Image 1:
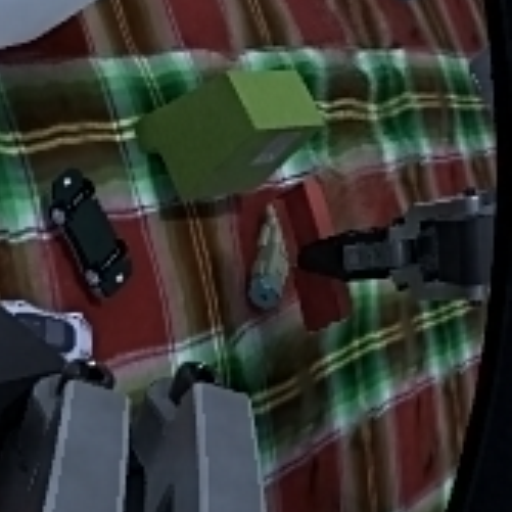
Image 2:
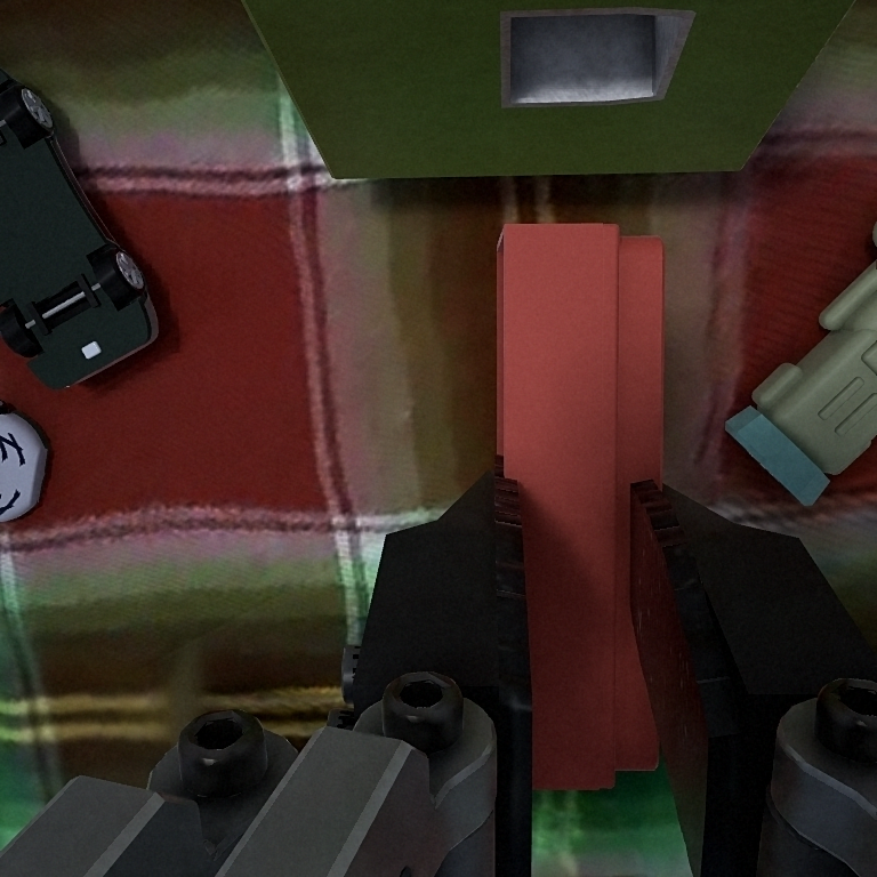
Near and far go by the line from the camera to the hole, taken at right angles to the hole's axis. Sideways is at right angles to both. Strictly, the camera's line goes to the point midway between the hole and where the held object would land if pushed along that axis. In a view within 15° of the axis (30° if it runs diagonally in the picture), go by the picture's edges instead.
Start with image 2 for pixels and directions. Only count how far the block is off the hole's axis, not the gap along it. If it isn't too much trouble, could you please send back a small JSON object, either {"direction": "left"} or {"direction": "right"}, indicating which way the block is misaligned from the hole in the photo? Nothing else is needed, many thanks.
{"direction": "left"}
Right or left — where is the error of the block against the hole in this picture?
Left
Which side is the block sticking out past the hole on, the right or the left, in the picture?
left
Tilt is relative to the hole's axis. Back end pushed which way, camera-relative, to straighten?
Toward the camera.
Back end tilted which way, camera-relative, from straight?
Away from the camera.
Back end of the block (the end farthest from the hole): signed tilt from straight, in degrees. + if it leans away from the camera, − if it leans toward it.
9°
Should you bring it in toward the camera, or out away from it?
Out away from it
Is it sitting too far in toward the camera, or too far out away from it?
Too far in toward the camera
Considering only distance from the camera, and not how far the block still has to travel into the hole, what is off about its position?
It is too close to the camera
